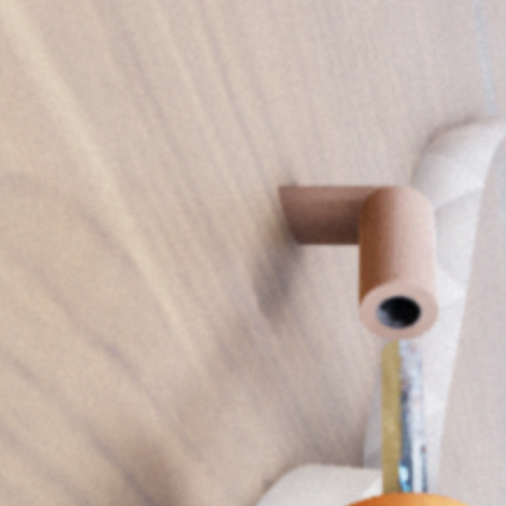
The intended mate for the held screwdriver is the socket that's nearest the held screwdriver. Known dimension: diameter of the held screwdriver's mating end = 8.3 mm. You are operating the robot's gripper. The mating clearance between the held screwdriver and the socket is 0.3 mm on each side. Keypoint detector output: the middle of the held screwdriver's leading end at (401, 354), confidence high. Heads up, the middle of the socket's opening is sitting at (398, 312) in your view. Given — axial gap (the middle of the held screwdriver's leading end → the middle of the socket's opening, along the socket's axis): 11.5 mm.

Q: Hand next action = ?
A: Swing the held screwdriver's back end 5° farther from the camera, pivoting on its leading end. Shift the held screwdriver 0.6 mm closer to the camera. Then slide it straight in.
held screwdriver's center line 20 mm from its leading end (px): (403, 424)
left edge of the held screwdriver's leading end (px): (381, 355)
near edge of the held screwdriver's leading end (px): (401, 339)
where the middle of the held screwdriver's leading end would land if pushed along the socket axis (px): (400, 314)
